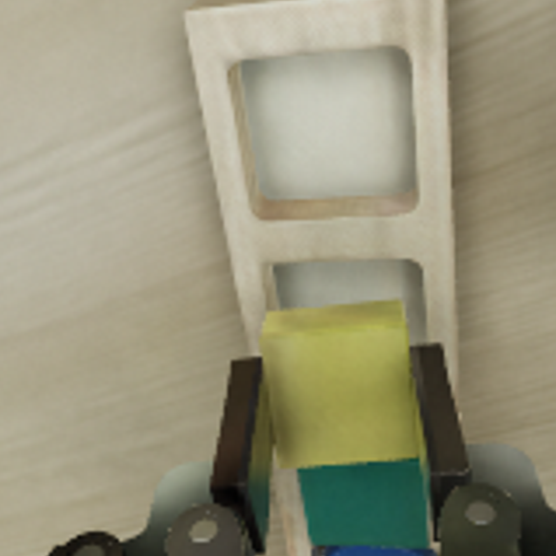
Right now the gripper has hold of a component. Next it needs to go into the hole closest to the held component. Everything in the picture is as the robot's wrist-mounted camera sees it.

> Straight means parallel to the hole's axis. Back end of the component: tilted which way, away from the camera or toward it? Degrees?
Toward the camera, 15°
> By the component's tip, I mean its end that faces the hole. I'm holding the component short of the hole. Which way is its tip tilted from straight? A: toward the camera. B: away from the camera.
B
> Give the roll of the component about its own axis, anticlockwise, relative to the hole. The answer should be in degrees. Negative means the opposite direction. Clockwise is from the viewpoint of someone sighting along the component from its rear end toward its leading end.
1
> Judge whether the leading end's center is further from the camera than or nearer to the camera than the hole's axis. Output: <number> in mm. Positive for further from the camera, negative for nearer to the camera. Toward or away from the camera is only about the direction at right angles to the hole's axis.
0.5
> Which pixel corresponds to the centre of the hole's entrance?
(347, 327)
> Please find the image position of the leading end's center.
(341, 367)
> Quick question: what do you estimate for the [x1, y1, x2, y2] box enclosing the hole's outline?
[259, 258, 430, 388]
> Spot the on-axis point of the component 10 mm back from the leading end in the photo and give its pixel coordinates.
(340, 385)
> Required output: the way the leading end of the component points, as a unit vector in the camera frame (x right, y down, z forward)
[0.06, -0.28, 0.96]
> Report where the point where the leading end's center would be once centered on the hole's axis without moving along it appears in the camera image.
(342, 365)
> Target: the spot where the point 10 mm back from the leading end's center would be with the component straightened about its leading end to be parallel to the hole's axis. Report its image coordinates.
(337, 395)
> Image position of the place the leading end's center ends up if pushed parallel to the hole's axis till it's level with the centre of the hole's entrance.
(346, 328)
